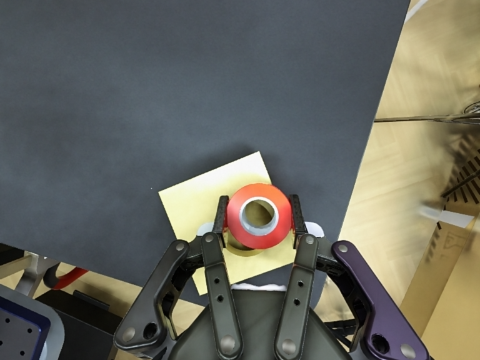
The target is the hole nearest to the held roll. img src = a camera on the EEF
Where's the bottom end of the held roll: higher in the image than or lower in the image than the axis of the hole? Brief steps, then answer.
Leading end at (259, 211), hole at (245, 228)
Gap along the axis ≈ 3.4 mm
Pushed straight in, it lands at (259, 210)
Its miss has a component of 18.3 px up in the image
Scale that way ≈ 1.09 px/mm
Offset = 18.3 / 1.09 = 16.8 mm
Answer: Higher
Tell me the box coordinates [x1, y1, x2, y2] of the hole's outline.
[216, 200, 274, 256]
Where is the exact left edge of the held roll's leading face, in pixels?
(231, 210)
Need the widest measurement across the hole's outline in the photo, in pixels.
58 px
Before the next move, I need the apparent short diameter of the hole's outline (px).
56 px
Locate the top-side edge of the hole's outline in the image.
(245, 199)
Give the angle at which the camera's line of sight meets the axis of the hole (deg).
16 degrees
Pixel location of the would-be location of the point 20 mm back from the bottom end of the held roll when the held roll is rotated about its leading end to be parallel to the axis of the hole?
(260, 215)
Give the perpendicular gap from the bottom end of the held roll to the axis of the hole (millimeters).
21.3 mm
